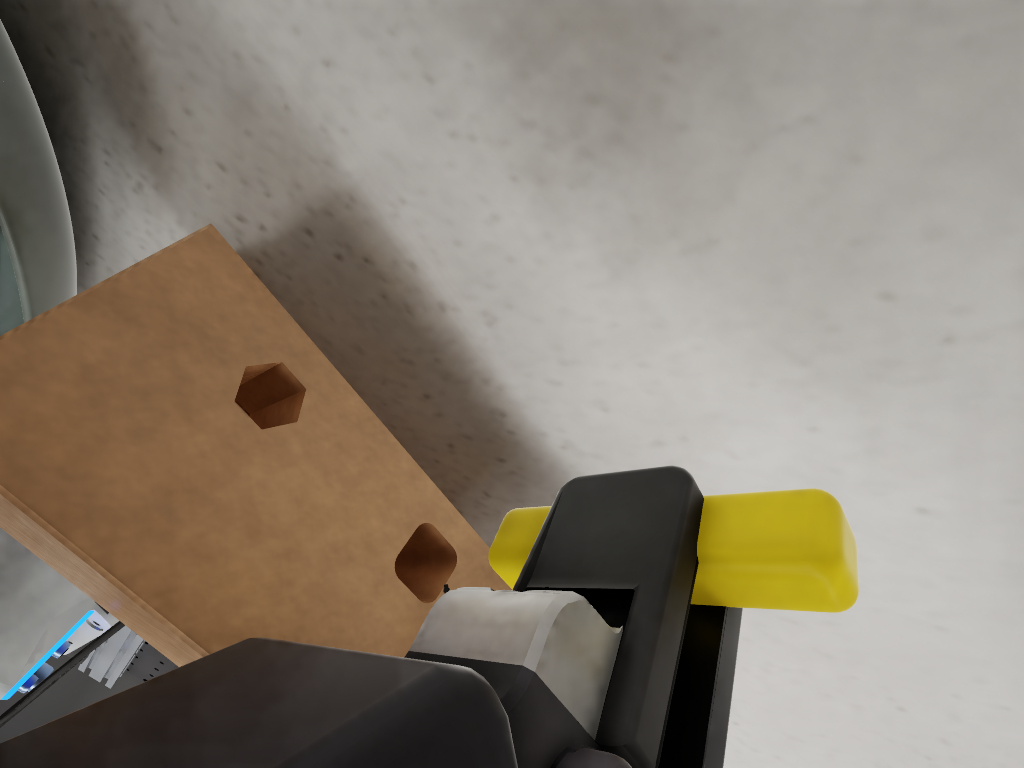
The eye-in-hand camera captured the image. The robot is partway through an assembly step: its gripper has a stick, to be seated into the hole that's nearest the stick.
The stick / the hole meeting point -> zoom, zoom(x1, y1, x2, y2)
zoom(160, 168, 760, 768)
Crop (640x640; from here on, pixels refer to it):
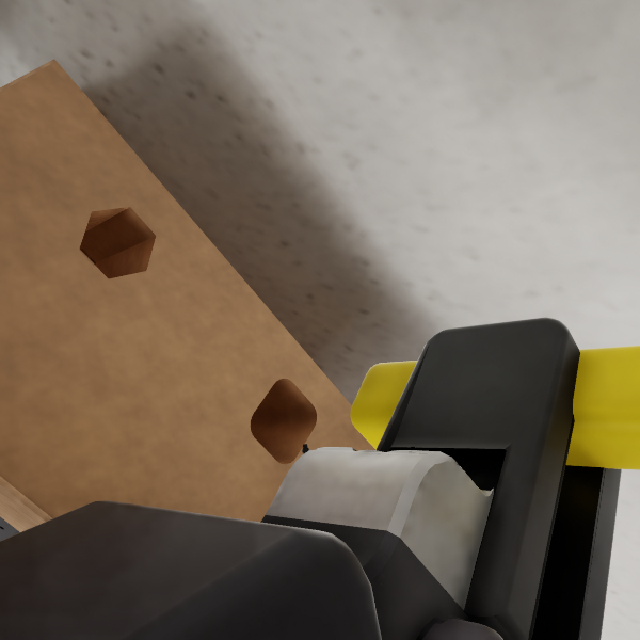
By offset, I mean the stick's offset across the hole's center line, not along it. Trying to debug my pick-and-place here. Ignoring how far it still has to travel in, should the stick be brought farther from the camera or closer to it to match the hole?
Farther
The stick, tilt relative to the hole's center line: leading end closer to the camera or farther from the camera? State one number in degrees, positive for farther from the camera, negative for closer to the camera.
-4.9
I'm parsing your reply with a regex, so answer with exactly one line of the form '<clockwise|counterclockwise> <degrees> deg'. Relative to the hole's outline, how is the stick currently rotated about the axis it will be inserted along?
counterclockwise 4.8 deg
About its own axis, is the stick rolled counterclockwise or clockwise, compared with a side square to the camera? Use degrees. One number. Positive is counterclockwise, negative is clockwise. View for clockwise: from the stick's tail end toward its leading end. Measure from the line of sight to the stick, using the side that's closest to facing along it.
-34.6
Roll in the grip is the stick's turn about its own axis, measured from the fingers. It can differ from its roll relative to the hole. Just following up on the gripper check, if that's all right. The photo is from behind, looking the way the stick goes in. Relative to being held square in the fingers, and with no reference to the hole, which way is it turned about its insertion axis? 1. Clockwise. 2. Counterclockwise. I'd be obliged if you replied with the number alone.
2
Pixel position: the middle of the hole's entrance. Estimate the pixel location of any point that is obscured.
[285, 420]
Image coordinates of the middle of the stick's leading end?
[372, 408]
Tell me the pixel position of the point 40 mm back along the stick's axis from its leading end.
[618, 407]
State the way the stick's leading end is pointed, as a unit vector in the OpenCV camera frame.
[-0.77, 0.19, 0.62]
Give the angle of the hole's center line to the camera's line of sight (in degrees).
36.8°
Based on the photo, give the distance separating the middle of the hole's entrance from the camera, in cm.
13.4 cm
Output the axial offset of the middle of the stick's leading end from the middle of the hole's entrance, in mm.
34.5 mm
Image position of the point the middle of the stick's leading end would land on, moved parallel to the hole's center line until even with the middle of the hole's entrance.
[252, 411]
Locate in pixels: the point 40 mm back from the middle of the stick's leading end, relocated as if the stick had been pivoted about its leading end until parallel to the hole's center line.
[607, 404]
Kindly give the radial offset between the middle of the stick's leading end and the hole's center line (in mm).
8.4 mm
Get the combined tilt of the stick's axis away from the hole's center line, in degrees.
4.9°
